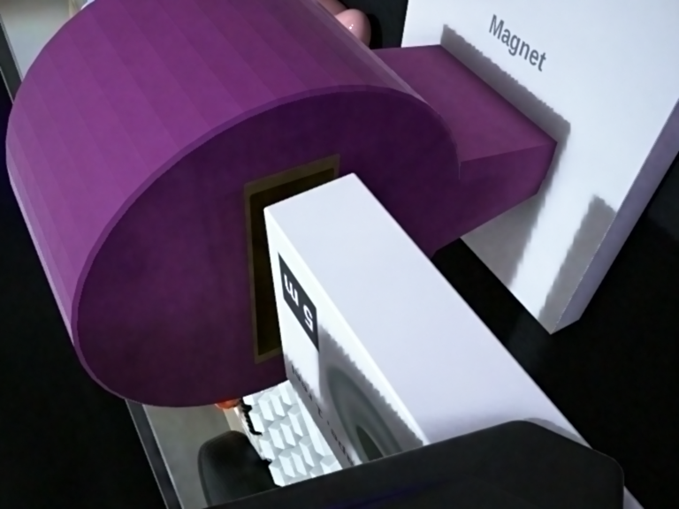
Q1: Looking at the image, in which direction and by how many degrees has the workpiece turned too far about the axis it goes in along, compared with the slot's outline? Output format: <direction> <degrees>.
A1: counterclockwise 4
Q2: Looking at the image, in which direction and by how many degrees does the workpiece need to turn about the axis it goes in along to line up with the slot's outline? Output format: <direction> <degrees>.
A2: clockwise 4
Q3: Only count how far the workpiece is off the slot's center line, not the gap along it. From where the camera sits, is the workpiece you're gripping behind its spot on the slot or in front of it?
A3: In front
